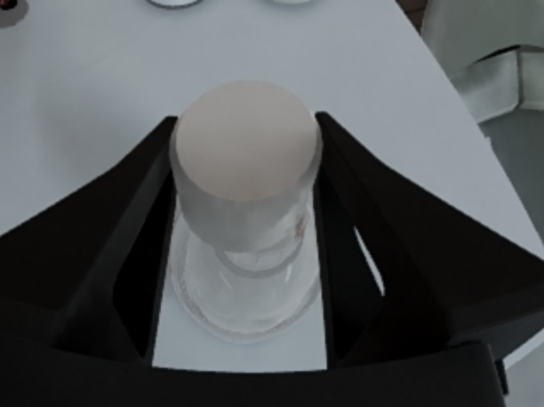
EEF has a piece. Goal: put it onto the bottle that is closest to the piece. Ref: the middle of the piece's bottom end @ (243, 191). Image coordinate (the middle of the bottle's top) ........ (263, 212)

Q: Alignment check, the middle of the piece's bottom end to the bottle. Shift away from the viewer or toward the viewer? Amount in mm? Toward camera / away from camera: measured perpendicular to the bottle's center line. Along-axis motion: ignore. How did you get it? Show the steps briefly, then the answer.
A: Bottom at (243, 191), bottle at (263, 212)
Gap along the axis ≈ 29.8 mm
Pushed straight on, it lands at (241, 220)
Its miss has a component of 10.7 px toward the viewer
Scale that way ≈ 2.67 px/mm
Offset = 10.7 / 2.67 = 4.0 mm
Final answer: away, 4.0 mm

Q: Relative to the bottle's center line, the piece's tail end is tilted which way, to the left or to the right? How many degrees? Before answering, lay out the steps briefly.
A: Bottom at (243, 191)
20 mm back along its center line: (245, 156)
If it were straight, that would be at (246, 162)
The difference has a component of 1.7 px to the left
At about 4.11 px/mm, that's 1.7 / 4.11 = 0.4 mm
Its tail end leans asin(0.4 / 20) = 1° that way, so its bottom points to the right
Final answer: left, 1°

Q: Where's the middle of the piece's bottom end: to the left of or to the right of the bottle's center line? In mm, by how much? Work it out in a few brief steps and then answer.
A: Bottom at (243, 191), bottle at (263, 212)
Gap along the axis ≈ 29.8 mm
Pushed straight on, it lands at (241, 220)
Its miss has a component of 20.1 px to the left
Scale that way ≈ 2.91 px/mm
Offset = 20.1 / 2.91 = 6.9 mm
Final answer: left, 6.9 mm

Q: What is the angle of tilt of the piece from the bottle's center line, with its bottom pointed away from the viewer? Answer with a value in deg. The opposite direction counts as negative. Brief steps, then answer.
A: If it were straight, the piece would be seen about 21° from end-on
It's seen about 26° from end-on
Its tail end leans 26 - 21 = 5° away from the viewer, so its bottom points toward the viewer
Final answer: -5
